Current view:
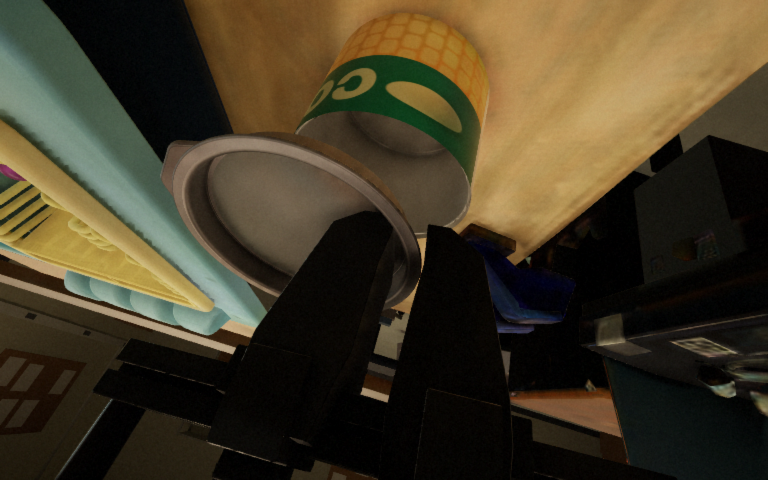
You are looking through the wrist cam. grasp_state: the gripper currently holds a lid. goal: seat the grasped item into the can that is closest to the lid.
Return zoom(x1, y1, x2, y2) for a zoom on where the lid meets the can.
zoom(130, 0, 570, 440)
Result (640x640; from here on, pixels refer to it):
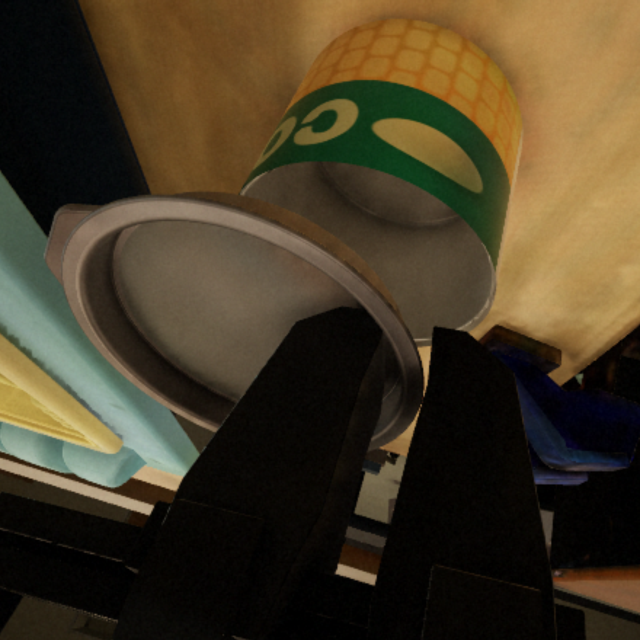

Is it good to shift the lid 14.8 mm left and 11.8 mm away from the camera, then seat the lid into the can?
No. That move goes the wrong way. Tilt the lid's rear end 10° away from the camera, pivoting on its leading end. Move the lid 14.8 mm right and 11.8 mm away from the camera. Then push it straight in.
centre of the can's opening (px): (360, 269)
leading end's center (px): (262, 327)
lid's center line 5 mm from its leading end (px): (252, 347)
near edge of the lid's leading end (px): (295, 211)
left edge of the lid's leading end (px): (113, 265)
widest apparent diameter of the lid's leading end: 316 px
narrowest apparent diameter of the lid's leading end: 190 px
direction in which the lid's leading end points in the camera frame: [0.23, -0.75, 0.62]
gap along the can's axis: 30.2 mm
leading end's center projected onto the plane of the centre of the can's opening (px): (313, 213)
